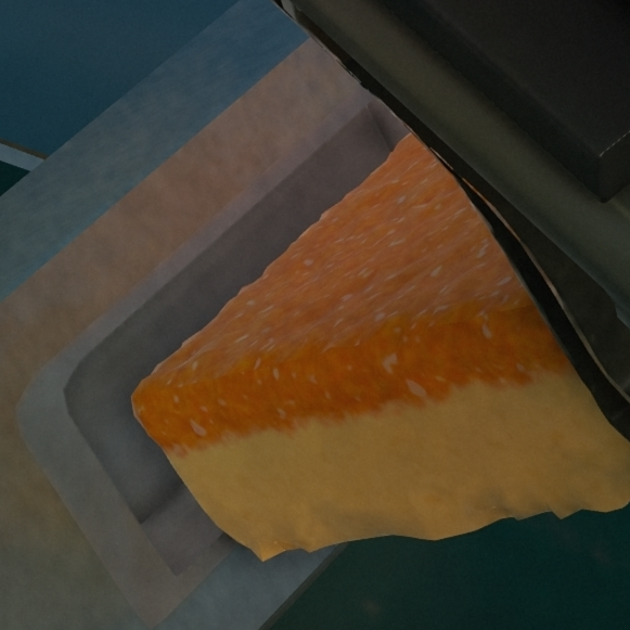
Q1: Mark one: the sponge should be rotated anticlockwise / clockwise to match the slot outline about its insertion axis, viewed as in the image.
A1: clockwise
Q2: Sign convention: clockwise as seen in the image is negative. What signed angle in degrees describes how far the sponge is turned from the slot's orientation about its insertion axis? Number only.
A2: 2
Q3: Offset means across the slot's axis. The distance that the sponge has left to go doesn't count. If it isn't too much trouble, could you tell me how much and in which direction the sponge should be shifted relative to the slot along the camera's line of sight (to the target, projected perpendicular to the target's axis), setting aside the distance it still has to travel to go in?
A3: 4.0 mm toward the camera
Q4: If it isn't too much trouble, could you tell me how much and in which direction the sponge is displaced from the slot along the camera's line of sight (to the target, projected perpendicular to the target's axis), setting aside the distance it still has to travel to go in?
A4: 4.0 mm away from the camera
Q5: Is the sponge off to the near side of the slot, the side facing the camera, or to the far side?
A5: far
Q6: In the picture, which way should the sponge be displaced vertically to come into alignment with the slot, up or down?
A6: Up
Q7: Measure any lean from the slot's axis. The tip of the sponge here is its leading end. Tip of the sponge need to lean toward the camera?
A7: Yes
